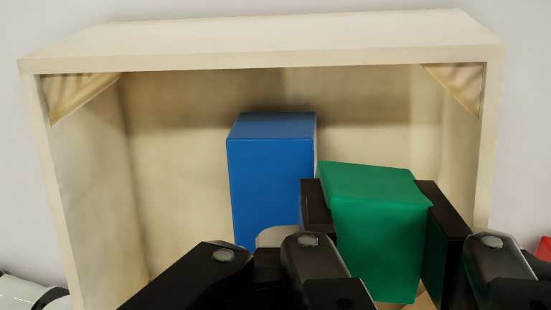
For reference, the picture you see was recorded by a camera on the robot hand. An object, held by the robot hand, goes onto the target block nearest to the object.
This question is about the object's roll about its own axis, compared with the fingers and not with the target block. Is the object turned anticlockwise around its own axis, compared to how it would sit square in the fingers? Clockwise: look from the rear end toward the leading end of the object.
no

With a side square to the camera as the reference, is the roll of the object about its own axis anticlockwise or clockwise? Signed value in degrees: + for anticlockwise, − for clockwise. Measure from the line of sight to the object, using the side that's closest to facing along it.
-30.2

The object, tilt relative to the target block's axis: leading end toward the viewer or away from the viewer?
away

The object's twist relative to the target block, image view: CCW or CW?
CW

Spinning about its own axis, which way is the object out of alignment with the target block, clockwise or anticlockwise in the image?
It's out clockwise.

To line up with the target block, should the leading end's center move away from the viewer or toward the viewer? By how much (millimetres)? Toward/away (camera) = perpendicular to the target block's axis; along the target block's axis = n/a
away, 15 mm

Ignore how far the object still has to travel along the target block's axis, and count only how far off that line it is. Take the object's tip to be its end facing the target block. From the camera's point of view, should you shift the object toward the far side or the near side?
The far side

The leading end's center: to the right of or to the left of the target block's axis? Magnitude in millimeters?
right, 27 mm

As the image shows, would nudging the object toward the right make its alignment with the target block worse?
Yes
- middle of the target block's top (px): (273, 219)
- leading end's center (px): (356, 209)
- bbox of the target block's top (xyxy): [223, 138, 317, 292]
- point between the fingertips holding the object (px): (363, 208)
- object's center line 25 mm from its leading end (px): (372, 247)
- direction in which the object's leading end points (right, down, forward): [-0.04, -0.33, 0.94]
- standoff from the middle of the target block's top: 13 mm
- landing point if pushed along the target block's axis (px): (355, 190)
